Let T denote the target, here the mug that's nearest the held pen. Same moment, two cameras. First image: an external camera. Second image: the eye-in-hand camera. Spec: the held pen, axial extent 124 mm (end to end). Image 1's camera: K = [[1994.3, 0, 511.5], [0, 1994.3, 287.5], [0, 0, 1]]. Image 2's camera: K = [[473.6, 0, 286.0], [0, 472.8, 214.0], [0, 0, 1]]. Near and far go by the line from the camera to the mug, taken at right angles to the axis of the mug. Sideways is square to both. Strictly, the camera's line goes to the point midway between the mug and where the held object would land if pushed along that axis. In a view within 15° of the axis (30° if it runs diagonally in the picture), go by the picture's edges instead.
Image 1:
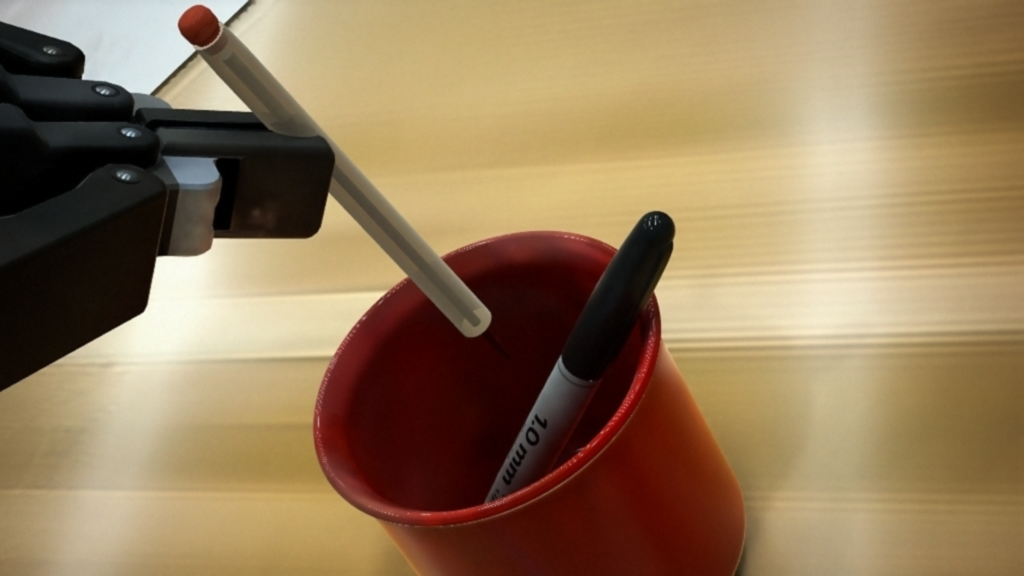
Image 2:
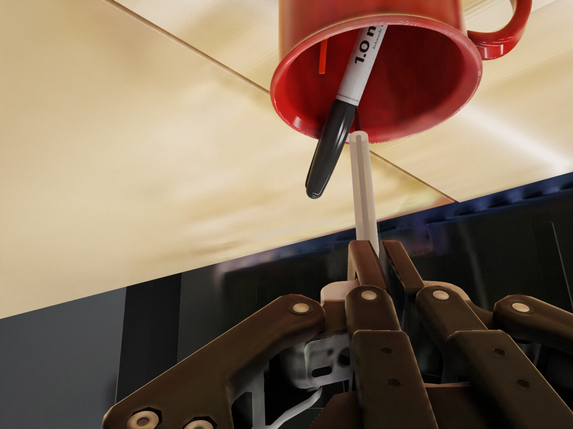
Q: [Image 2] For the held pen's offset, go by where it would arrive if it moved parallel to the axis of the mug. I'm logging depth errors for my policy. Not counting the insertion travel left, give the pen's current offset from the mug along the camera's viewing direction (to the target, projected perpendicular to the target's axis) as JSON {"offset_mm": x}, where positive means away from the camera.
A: {"offset_mm": 5.1}
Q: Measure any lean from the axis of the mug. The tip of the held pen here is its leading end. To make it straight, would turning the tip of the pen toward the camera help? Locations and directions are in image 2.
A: Yes
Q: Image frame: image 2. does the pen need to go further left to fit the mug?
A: no
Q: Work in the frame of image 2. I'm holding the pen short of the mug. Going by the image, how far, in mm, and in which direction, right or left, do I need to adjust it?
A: 7.5 mm, right
